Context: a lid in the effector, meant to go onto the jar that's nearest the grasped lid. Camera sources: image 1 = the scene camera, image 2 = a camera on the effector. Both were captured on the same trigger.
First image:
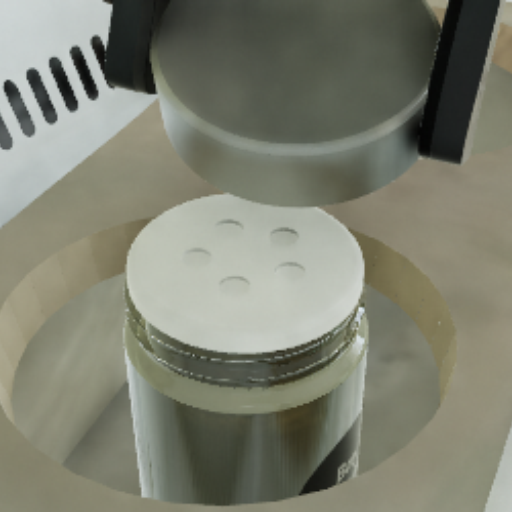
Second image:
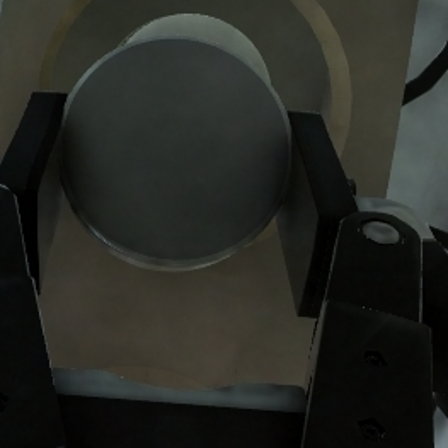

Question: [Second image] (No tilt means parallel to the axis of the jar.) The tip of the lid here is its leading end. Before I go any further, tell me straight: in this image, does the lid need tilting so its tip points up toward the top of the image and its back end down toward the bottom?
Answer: Yes

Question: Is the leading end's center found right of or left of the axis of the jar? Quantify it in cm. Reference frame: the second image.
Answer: Left, 0.6 cm

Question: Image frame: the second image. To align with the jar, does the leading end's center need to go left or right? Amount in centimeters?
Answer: Right, 0.6 cm

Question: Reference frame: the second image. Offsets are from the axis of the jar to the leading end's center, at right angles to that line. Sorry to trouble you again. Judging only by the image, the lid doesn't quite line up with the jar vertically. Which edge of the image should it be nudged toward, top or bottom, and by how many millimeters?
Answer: Top, 13 mm

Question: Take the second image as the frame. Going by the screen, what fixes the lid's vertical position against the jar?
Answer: Bring it higher
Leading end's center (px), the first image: (302,102)
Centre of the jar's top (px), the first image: (246,255)
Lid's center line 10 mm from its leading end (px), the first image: (299,55)
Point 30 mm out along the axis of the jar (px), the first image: (244,93)
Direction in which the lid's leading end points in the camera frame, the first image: [-0.03, 0.54, 0.84]
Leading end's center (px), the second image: (170,160)
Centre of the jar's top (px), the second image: (189,97)
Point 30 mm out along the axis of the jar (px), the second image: (205,95)
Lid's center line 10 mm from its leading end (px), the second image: (174,148)
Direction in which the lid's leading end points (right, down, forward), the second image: [-0.05, 0.27, 0.96]
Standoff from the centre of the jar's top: 2.3 cm
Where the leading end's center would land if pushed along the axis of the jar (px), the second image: (163,153)
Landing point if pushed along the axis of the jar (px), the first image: (299,217)

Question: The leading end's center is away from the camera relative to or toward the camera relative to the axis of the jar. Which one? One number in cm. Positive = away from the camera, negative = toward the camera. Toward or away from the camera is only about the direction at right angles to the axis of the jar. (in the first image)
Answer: +1.1

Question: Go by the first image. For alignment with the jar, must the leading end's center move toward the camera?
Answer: Yes

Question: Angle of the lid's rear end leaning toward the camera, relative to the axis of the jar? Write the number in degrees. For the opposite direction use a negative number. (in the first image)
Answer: +16

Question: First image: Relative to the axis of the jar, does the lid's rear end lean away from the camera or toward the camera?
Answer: Toward
